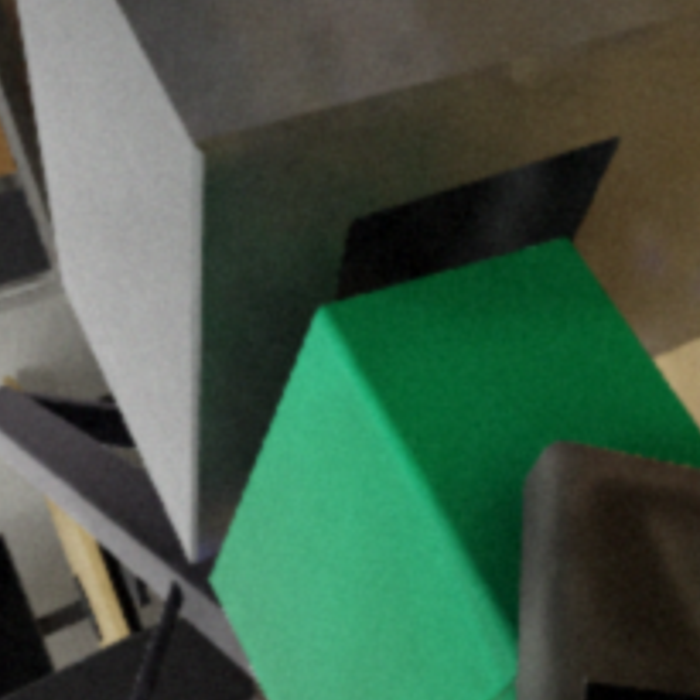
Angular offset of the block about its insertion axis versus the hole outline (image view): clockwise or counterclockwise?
clockwise

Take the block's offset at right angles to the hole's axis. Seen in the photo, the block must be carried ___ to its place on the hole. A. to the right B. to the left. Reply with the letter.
A

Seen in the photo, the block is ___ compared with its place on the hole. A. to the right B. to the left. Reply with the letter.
B

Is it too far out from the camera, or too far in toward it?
Too far in toward the camera, 1.7 mm.
